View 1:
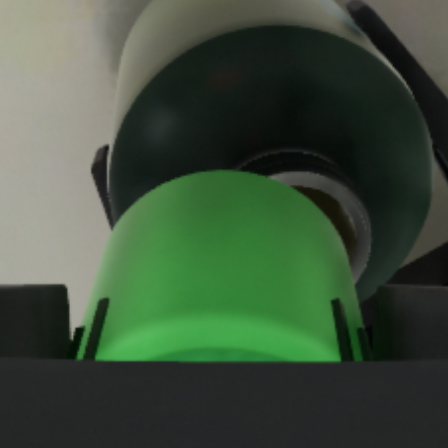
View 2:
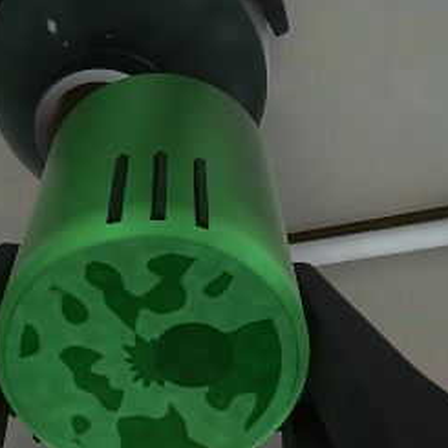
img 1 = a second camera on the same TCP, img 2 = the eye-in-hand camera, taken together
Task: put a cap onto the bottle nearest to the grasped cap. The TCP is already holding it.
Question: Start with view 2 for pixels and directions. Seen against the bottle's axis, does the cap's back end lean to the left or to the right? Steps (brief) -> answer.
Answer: Leading end at [159, 176]
30 mm back along its center line: [154, 284]
If it were straight, that would be at [135, 283]
The difference has a component of 18.2 px to the right
At about 7.6 px/mm, that's 18.2 / 7.6 = 2.4 mm
Its back end leans asin(2.4 / 30) = 5° that way, so its leading end points to the left
So: Right

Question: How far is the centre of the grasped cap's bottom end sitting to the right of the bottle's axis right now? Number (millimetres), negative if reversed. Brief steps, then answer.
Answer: Leading end at [159, 176], bottle at [101, 137]
Gap along the axis ≈ 12.3 mm
Pushed straight on, it lands at [166, 143]
Its miss has a component of 63.7 px to the right
Scale that way ≈ 5.58 px/mm
Offset = 63.7 / 5.58 = 11.4 mm
So: +11.4
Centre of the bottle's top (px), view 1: [293, 249]
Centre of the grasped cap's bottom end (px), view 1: [224, 287]
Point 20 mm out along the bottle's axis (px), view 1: [312, 310]
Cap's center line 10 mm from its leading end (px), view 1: [223, 321]
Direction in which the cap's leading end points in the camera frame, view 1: [0.05, -0.34, 0.94]
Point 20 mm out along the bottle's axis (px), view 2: [80, 191]
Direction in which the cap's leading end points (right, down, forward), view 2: [0.02, -0.37, 0.93]
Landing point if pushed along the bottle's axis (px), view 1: [219, 250]
